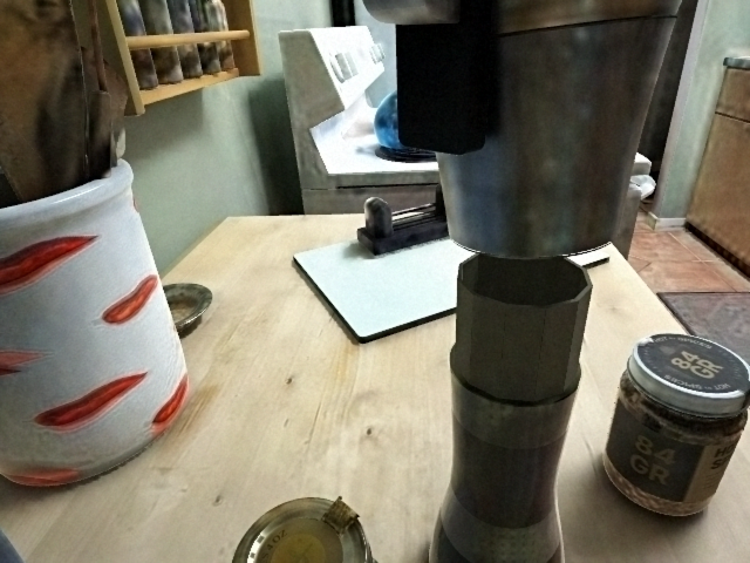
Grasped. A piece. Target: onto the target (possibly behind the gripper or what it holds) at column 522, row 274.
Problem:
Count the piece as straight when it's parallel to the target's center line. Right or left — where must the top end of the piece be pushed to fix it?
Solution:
It must be pushed to the right.
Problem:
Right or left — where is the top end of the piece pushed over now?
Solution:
It is pushed over to the left.
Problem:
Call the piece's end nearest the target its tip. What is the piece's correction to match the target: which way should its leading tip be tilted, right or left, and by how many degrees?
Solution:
Left, 4 degrees
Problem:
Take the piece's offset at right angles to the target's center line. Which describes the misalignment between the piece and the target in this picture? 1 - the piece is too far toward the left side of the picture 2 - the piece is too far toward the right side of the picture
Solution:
2
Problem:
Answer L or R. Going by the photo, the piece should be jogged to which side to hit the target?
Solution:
L
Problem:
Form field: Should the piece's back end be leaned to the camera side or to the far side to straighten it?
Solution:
The back end should be leaned 4° to the camera side.
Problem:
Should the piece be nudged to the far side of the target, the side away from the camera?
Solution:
Yes
